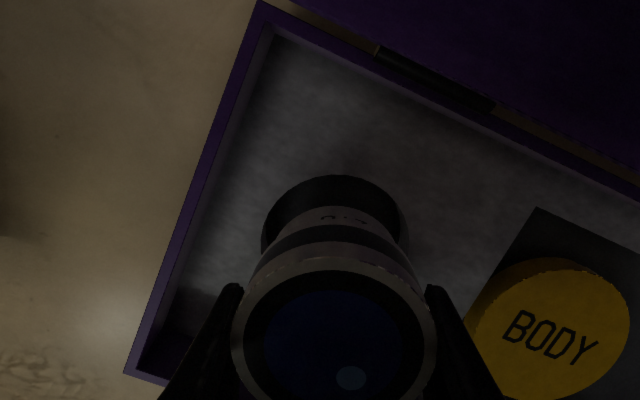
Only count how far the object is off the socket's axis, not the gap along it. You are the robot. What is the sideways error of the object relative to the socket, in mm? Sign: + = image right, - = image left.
-1.2 mm

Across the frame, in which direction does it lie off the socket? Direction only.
left

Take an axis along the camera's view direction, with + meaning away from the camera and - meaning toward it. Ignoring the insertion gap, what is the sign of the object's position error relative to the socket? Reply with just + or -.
+

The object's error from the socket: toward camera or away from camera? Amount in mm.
Away from camera, 5.6 mm.

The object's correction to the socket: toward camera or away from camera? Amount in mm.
Toward camera, 5.6 mm.

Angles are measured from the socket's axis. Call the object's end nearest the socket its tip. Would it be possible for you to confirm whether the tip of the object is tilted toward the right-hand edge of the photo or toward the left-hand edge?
It is tilted toward the right-hand edge.
